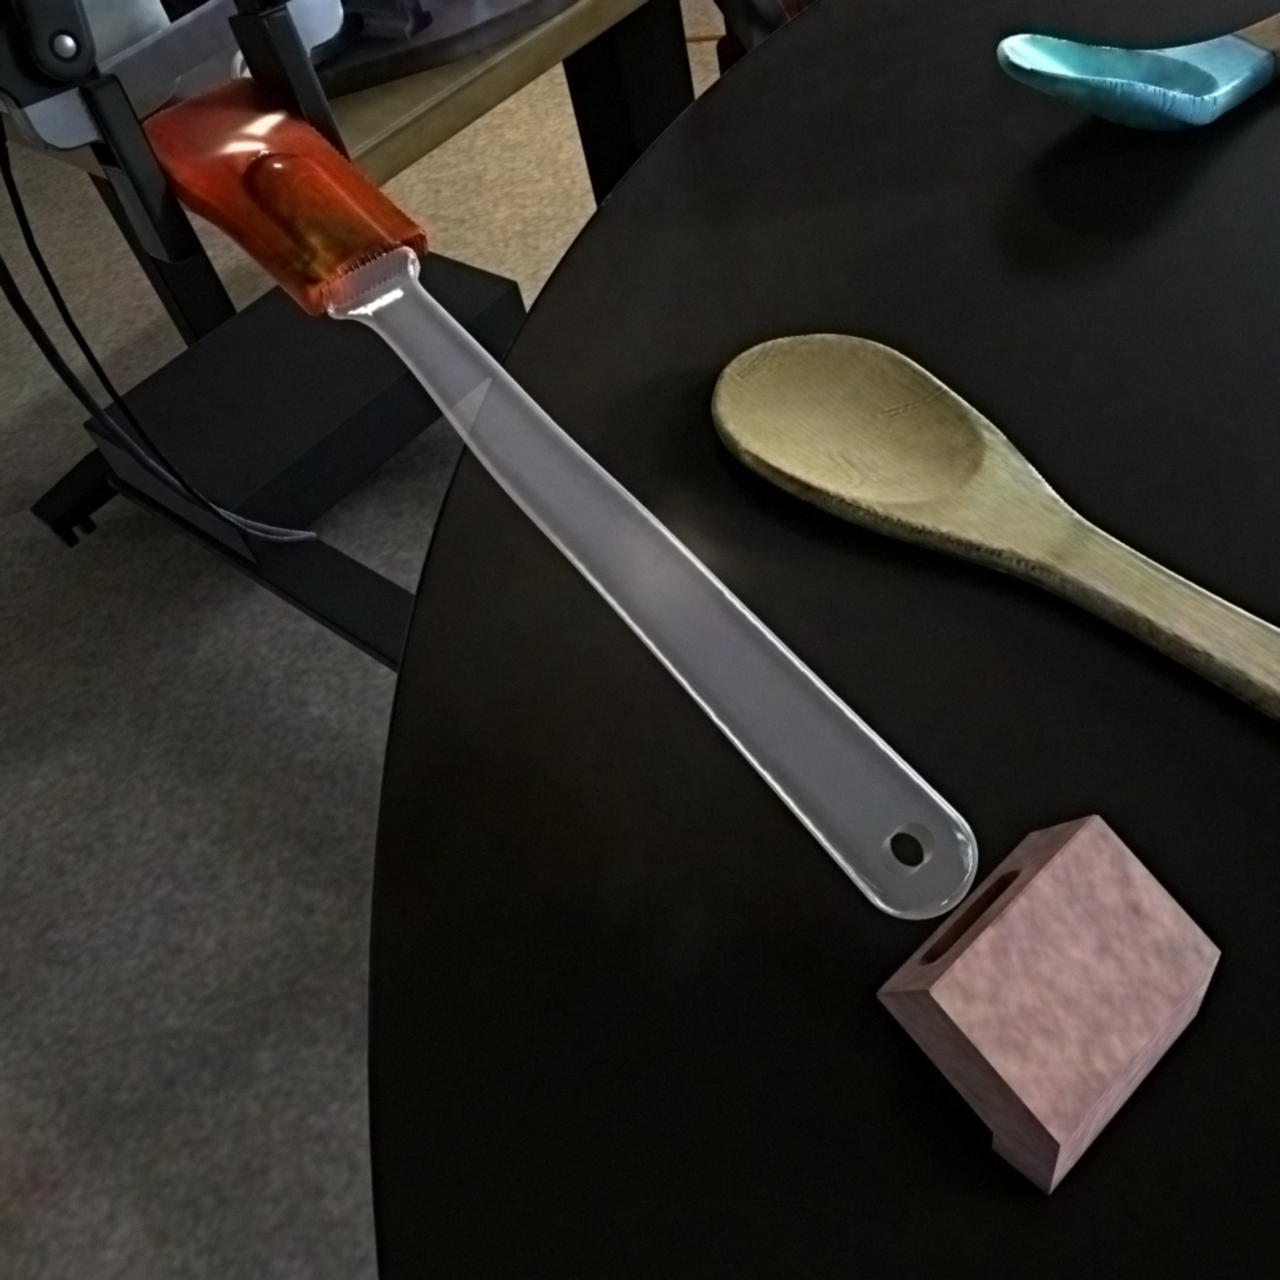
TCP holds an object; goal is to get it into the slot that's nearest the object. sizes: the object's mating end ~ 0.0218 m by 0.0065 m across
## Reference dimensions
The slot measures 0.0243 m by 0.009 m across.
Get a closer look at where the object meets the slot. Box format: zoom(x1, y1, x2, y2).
zoom(520, 530, 1110, 1120)
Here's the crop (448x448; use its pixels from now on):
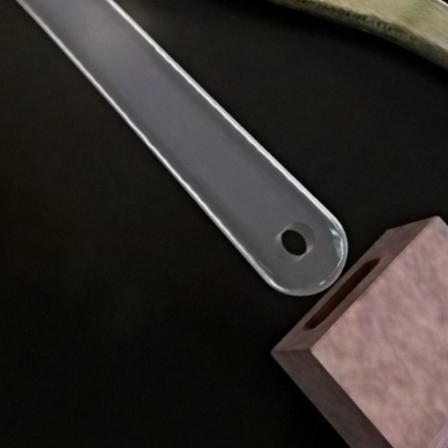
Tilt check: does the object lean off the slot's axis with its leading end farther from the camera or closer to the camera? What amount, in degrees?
10.1° closer
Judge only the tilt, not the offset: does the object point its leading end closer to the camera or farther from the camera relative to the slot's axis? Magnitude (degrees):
10.1° closer
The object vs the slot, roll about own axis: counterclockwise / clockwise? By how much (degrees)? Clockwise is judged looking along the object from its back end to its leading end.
3.1° clockwise
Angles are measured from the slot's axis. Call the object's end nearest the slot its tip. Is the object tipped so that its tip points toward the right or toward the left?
Its tip points toward the right.
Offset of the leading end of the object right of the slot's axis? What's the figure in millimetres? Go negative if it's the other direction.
0.2
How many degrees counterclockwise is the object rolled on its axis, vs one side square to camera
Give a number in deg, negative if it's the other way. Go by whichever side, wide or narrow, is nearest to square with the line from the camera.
20.0
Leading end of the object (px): (333,283)
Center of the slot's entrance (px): (341,293)
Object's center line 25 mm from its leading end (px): (253,200)
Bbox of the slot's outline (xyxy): [302, 257, 380, 331]
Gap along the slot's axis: 2.9 mm
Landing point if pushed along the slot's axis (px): (342,293)
